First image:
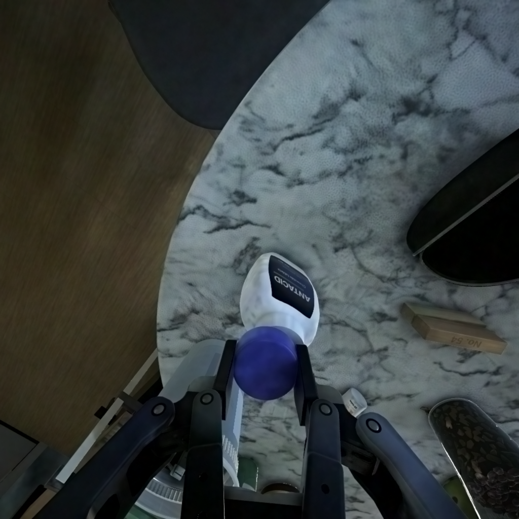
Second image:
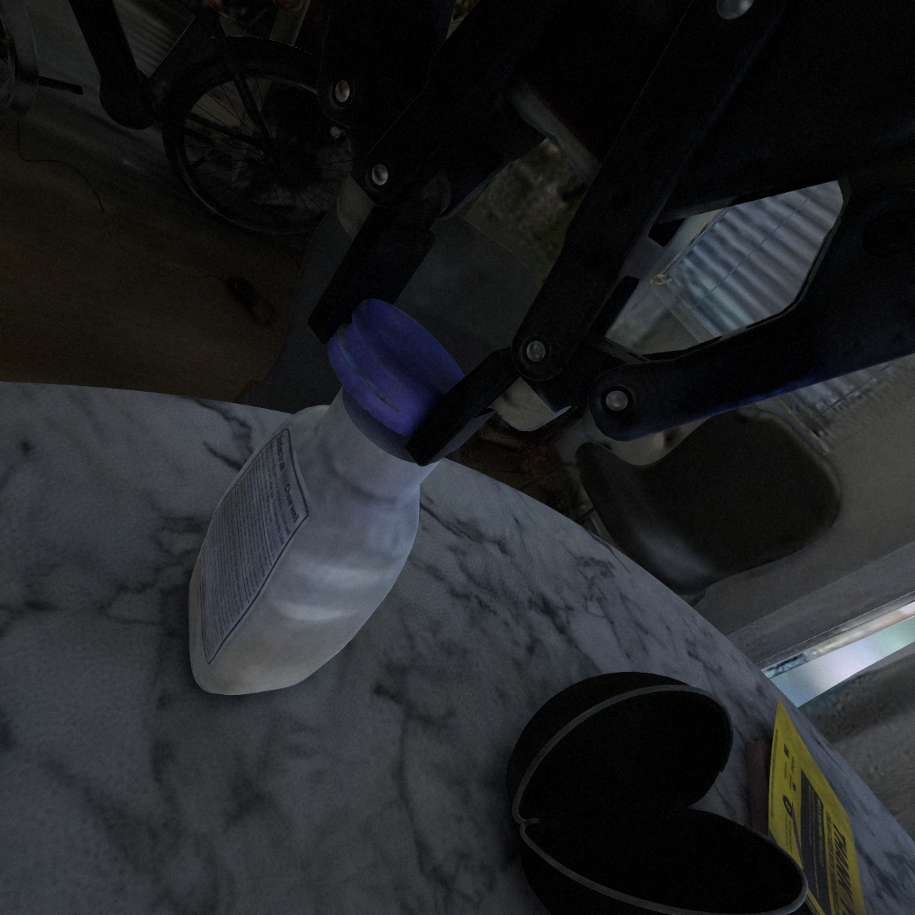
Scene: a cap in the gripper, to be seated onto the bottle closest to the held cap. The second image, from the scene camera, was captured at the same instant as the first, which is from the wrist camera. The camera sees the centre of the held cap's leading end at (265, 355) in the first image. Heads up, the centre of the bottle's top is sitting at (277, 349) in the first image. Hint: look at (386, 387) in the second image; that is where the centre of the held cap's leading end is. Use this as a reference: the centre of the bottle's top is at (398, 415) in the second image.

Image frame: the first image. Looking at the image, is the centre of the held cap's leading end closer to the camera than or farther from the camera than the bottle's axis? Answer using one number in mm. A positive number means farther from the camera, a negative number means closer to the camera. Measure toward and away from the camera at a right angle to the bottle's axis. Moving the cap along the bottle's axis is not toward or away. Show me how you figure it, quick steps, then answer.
The first image: leading end at (265, 355), bottle at (277, 349)
The second image: leading end at (386, 387), bottle at (398, 415)
Let g be the gap along the axis, d the offset away from the first image's camera, and s the offset to the right in the first image
s ≈ -7.2 mm
In the first image it looks 4.0 mm out along the axis: 0.64 g + 0.77 d + 0.03 s = 4.0
In the second image it looks 4.2 mm out along the axis: 0.84 g - 0.5 d - 0.18 s = 4.2
Solving: g = 4.5 mm, d = 1.7 mm
=> +1.7
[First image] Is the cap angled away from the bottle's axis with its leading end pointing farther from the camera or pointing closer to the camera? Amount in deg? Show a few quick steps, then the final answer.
Leading end at (265, 355)
10 mm back along its center line: (265, 365)
If it were straight, that would be at (264, 367)
The difference has a component of 2.4 px closer to the camera
At about 1.35 px/mm, that's 2.4 / 1.35 = 1.8 mm
Its back end leans asin(1.8 / 10) = 10° that way, so its leading end points farther from the camera
=> 10° farther
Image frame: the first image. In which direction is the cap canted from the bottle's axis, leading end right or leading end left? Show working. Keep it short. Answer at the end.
Leading end at (265, 355)
10 mm back along its center line: (265, 365)
If it were straight, that would be at (264, 367)
The difference has a component of 0.9 px right
At about 1.69 px/mm, that's 0.9 / 1.69 = 0.5 mm
Its back end leans asin(0.5 / 10) = 3° that way, so its leading end points left
=> left
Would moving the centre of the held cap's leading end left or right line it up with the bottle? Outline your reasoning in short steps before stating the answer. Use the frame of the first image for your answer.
Leading end at (265, 355), bottle at (277, 349)
Gap along the axis ≈ 4.5 mm
Pushed straight on, it lands at (266, 350)
Its miss has a component of 11.1 px left
Scale that way ≈ 1.54 px/mm
Offset = 11.1 / 1.54 = 7.2 mm
=> right
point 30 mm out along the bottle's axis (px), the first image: (275, 389)
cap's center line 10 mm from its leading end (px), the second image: (409, 362)
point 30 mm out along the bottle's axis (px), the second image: (458, 335)
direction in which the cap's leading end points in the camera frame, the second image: [-0.68, 0.62, 0.38]
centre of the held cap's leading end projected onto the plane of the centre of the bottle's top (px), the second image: (378, 398)
